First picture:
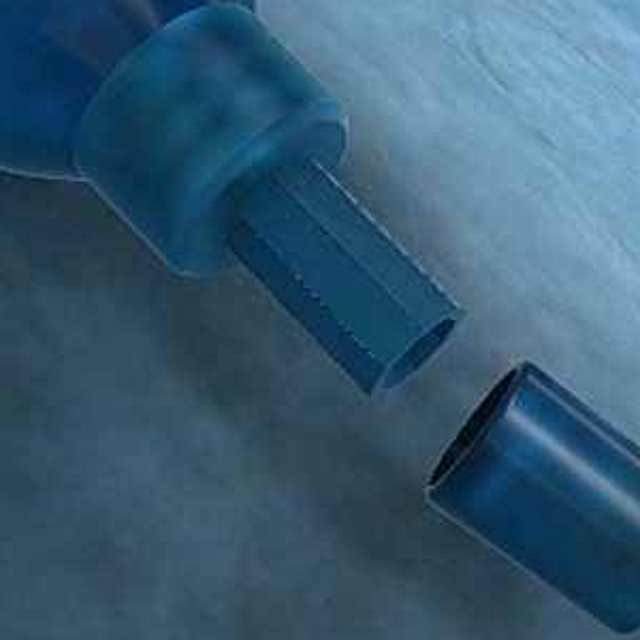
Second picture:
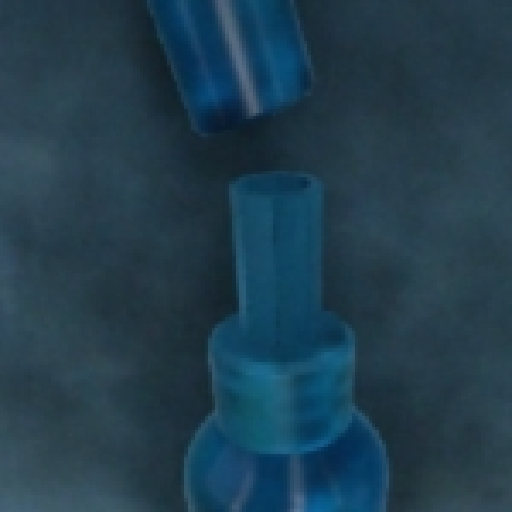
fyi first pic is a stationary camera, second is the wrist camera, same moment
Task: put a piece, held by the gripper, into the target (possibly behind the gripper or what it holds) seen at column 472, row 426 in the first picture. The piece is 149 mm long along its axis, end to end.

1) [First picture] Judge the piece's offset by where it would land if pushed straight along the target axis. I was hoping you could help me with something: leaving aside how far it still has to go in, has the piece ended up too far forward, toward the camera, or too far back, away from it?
forward
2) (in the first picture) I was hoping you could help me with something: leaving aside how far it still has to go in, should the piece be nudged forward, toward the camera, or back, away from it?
back
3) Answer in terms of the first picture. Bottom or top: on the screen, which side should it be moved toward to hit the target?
bottom
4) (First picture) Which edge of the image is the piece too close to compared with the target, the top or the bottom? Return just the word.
top
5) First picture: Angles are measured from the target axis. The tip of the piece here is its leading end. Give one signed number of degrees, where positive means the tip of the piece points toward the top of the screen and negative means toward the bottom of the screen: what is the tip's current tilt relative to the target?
-9
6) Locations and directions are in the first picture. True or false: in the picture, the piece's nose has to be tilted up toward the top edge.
True
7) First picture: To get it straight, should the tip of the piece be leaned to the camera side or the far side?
Lean it 15° to the far side.
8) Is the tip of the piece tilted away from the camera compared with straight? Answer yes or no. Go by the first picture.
no
